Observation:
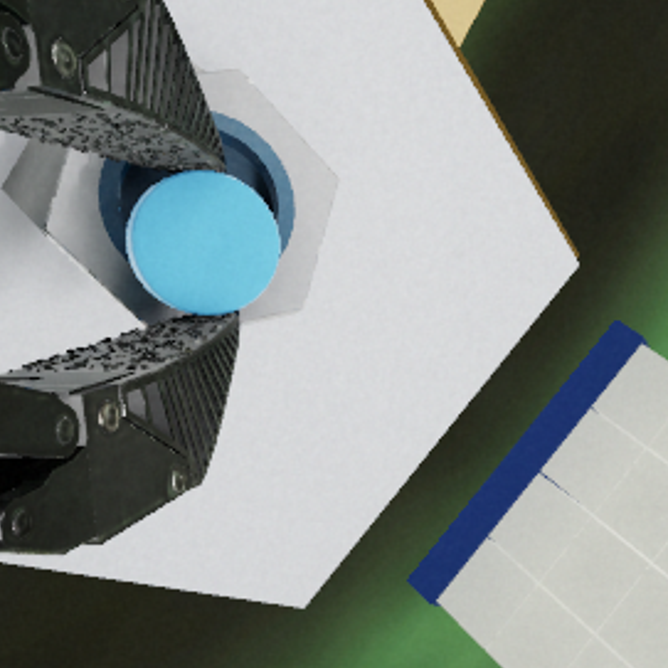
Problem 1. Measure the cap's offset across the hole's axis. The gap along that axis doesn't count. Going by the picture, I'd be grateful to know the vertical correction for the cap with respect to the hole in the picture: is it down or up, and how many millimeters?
Up, 13 mm
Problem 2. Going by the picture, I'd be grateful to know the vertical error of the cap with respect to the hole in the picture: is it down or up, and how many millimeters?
Down, 13 mm
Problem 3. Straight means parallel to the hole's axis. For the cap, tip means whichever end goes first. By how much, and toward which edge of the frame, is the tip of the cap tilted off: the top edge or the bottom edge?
9° toward the top edge
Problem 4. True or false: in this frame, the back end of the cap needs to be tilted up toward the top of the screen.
True
